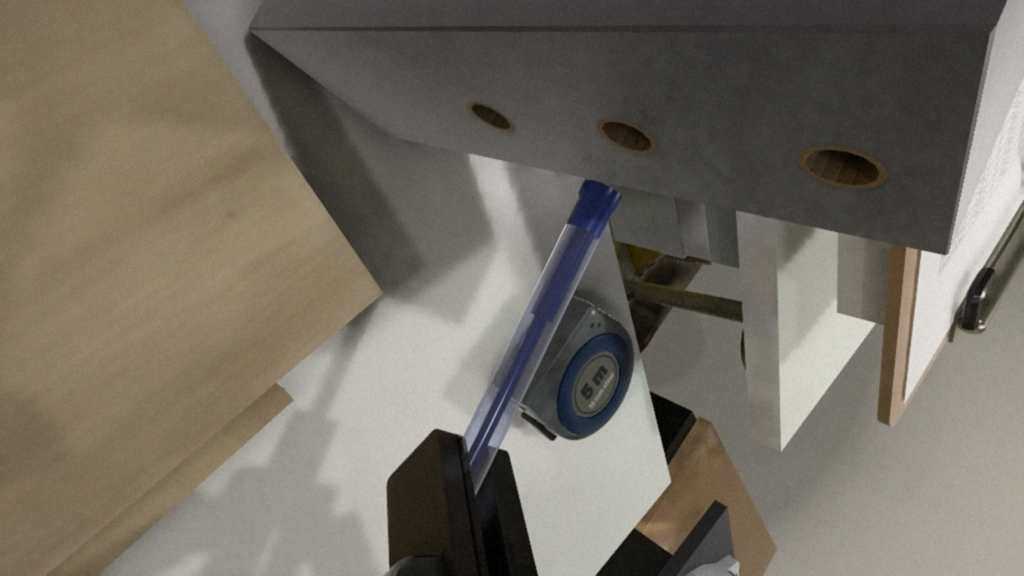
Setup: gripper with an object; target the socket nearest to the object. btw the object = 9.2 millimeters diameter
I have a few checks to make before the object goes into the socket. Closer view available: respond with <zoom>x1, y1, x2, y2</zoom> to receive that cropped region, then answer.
<zoom>460, 110, 700, 350</zoom>
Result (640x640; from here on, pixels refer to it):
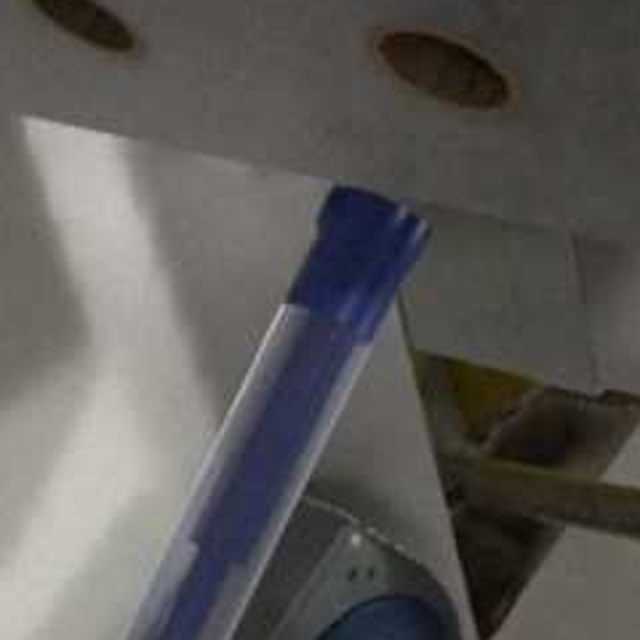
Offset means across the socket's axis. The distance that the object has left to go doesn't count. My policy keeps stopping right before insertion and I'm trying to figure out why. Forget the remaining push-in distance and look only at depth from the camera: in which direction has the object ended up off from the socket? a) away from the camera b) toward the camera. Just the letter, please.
a
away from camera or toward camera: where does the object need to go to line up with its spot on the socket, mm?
toward camera, 5 mm
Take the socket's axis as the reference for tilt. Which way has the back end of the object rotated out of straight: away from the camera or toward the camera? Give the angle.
Away from the camera, 4°
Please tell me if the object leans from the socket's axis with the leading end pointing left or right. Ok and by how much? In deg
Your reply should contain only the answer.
0°
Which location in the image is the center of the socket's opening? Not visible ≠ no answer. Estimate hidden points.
[444, 71]
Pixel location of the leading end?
[381, 210]
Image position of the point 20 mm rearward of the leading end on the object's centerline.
[271, 439]
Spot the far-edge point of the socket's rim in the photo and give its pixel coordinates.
[432, 96]
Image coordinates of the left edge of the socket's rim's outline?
[379, 42]
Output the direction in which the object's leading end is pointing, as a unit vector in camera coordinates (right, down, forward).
[0.43, -0.90, -0.01]
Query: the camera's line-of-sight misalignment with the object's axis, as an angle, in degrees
77
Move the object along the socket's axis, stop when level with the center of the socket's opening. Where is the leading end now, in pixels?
[437, 95]
